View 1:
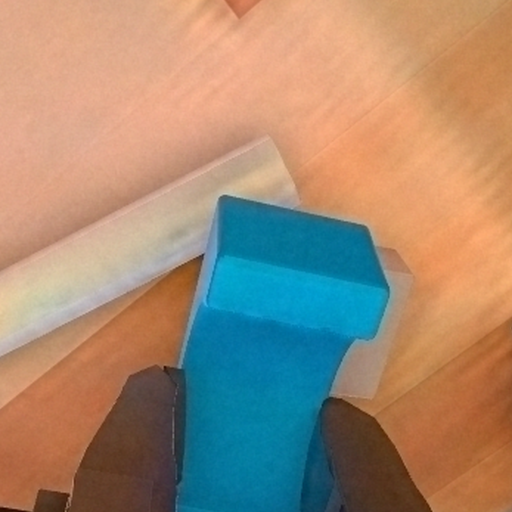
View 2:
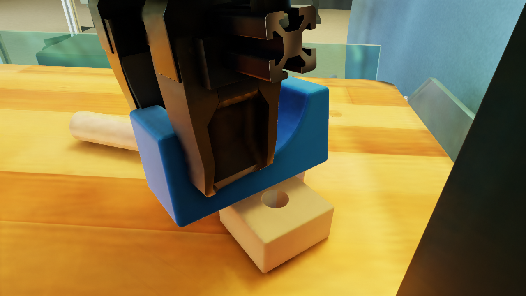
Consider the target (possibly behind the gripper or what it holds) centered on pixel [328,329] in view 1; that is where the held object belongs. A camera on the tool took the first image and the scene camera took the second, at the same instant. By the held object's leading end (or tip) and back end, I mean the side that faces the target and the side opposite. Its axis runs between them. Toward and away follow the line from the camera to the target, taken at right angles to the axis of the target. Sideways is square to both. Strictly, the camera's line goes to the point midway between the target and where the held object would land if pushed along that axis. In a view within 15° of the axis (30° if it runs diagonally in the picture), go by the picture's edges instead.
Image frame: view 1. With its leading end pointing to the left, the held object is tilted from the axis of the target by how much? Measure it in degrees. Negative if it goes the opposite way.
-7
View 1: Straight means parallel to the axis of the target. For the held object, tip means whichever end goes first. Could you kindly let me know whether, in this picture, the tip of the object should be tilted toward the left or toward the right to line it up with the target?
The tip should be tilted toward the left.
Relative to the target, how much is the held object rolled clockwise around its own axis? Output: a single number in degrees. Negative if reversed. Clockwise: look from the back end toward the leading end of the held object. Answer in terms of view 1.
+1
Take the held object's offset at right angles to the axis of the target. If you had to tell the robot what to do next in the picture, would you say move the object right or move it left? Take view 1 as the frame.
I'd say move it right.
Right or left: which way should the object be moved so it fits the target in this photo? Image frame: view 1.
right
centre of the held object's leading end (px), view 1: (256, 346)
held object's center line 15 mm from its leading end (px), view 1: (258, 385)
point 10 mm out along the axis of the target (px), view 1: (339, 353)
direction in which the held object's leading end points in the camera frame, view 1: [0.01, -0.48, 0.88]
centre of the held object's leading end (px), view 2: (241, 174)
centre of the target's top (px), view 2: (275, 198)
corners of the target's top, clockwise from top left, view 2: (216, 191), (282, 164), (336, 205), (265, 244)
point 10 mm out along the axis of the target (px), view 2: (276, 175)
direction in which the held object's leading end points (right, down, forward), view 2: [0.07, 0.89, 0.46]
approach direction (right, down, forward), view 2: [-0.02, 0.85, 0.53]
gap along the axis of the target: 3.1 mm
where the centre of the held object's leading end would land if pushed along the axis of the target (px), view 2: (241, 181)
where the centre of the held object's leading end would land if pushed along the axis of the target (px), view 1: (254, 339)
